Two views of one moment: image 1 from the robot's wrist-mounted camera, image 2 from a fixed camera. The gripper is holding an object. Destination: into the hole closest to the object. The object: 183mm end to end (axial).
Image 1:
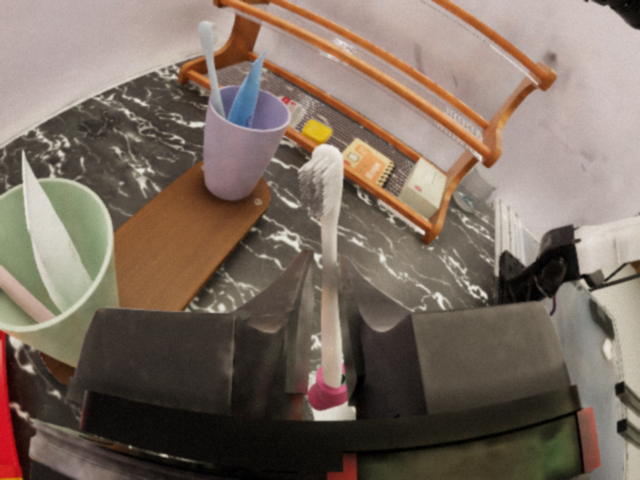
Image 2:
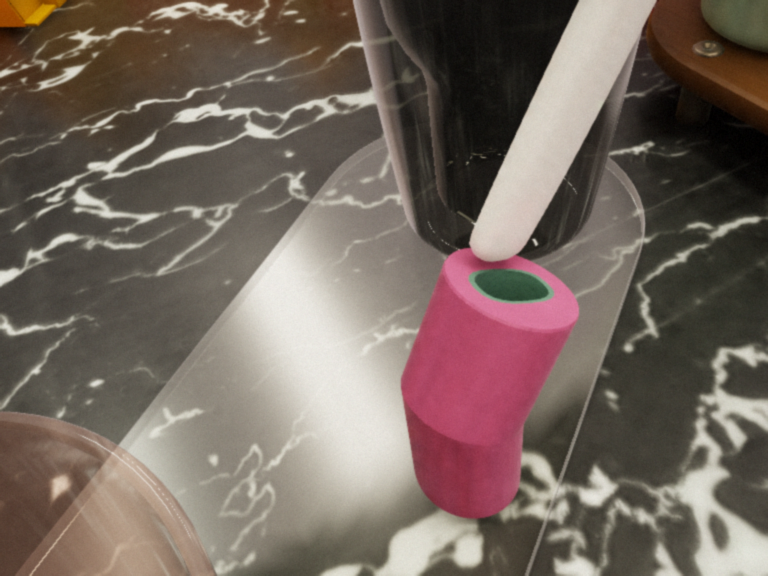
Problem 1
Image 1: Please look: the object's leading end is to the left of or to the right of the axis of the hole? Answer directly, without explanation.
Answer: left
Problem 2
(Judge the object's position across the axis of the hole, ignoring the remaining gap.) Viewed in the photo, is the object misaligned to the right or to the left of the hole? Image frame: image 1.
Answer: Left
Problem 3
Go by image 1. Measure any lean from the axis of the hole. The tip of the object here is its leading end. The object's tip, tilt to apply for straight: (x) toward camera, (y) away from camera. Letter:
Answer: y
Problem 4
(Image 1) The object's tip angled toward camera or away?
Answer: toward
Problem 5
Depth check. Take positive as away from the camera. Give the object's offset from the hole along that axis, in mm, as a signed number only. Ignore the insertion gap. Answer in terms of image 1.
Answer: -7
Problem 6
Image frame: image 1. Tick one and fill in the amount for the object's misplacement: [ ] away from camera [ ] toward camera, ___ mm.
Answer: Toward camera, 7 mm
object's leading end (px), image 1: (332, 385)
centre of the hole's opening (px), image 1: (334, 377)
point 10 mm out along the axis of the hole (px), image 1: (334, 372)
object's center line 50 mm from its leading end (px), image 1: (331, 352)
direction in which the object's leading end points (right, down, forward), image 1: [0.04, 0.77, 0.64]
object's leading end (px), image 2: (488, 259)
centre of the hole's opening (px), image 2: (511, 285)
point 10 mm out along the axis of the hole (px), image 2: (530, 243)
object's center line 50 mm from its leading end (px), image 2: (606, 22)
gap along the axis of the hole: 1 mm
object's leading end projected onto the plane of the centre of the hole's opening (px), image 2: (486, 265)
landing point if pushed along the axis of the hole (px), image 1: (332, 385)
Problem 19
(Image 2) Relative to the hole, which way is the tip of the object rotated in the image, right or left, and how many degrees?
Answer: Left, 3.7 degrees
